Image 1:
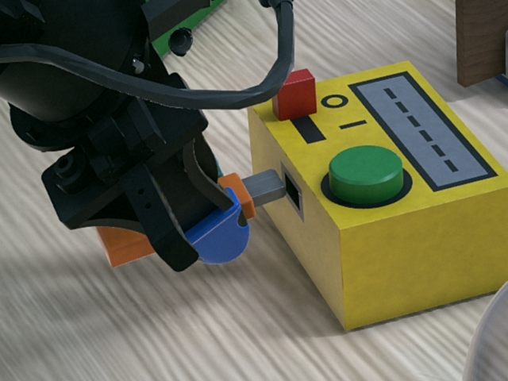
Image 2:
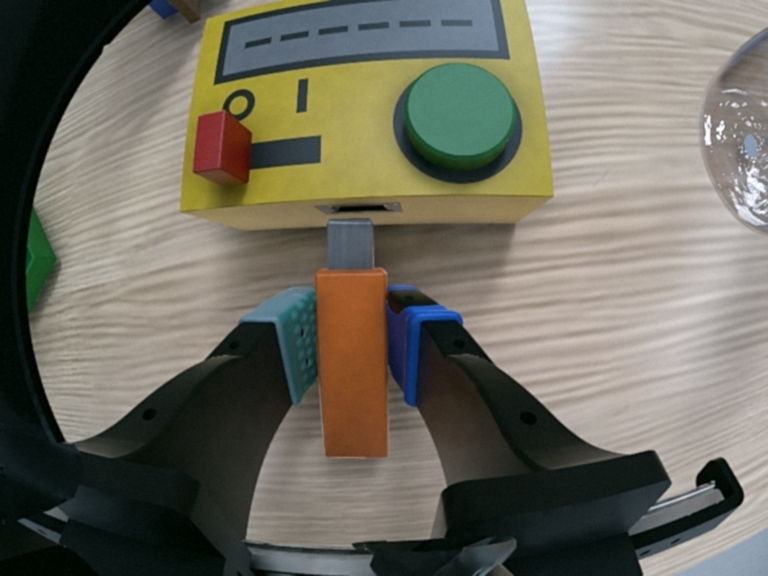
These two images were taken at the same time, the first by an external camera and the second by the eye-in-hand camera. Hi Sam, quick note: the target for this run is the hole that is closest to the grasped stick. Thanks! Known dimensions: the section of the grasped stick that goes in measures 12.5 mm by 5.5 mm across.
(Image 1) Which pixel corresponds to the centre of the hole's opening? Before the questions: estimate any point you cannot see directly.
(292, 191)

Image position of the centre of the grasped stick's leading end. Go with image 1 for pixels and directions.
(280, 181)

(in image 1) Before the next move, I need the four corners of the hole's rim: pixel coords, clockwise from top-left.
(285, 173), (298, 192), (299, 209), (286, 190)

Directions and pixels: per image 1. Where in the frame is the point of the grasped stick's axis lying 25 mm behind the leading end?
(219, 203)

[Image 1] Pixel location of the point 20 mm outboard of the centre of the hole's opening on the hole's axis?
(242, 203)

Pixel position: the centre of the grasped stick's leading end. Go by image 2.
(350, 218)

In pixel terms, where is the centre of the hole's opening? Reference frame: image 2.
(359, 208)

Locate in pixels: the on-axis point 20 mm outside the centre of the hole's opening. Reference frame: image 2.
(360, 278)

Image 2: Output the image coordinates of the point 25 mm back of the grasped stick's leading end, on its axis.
(351, 307)

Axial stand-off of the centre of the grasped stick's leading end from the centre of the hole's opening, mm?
4 mm

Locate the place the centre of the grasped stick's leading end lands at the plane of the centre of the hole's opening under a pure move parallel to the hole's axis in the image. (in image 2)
(350, 206)

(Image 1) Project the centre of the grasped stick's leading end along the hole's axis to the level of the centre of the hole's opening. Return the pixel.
(289, 179)

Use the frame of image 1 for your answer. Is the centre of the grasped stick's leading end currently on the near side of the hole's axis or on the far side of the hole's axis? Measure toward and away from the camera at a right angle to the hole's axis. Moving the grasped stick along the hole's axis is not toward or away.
near side

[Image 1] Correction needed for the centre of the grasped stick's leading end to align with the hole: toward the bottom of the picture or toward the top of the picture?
down

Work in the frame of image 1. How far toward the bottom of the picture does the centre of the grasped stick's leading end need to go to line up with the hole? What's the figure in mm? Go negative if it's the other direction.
5

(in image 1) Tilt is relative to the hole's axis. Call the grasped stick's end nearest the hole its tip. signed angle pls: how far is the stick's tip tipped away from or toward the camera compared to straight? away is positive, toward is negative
-5°

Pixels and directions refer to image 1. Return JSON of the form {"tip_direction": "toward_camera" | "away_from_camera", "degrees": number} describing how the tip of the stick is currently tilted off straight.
{"tip_direction": "toward_camera", "degrees": 5}

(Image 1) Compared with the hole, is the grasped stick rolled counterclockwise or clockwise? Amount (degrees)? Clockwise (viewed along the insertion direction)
6° clockwise

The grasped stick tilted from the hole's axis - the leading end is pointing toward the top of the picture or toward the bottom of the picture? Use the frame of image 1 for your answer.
up

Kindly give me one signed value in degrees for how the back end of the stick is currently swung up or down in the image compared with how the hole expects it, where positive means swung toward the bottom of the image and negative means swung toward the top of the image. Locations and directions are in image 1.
+6°

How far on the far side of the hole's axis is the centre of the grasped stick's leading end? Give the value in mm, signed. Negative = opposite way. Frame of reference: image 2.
-4

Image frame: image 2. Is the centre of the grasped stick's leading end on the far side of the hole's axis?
no
